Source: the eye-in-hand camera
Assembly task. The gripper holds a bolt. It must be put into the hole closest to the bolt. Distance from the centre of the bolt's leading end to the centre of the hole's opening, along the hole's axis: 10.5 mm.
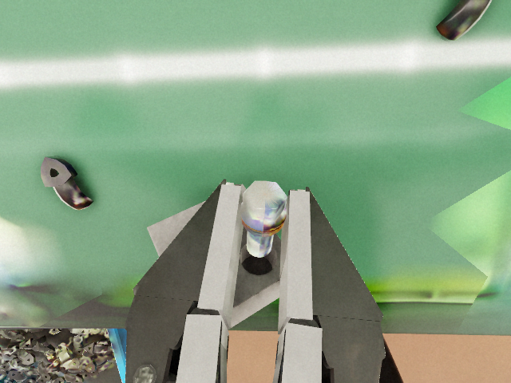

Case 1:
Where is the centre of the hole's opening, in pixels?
(258, 256)

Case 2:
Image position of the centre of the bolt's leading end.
(259, 247)

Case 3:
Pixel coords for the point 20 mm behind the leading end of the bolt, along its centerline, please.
(262, 215)

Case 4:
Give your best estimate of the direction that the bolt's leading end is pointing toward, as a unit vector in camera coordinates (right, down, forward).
[-0.05, 0.67, 0.74]

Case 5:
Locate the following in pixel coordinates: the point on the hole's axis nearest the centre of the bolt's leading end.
(260, 246)

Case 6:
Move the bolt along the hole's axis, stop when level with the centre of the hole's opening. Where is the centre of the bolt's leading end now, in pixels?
(257, 257)

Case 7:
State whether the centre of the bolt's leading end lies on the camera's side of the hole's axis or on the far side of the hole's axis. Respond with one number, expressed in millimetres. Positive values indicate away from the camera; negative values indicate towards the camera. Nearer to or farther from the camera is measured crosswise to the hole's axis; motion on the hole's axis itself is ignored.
-0.3

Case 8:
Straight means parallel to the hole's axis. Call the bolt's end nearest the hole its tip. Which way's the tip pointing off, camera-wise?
Toward the camera.
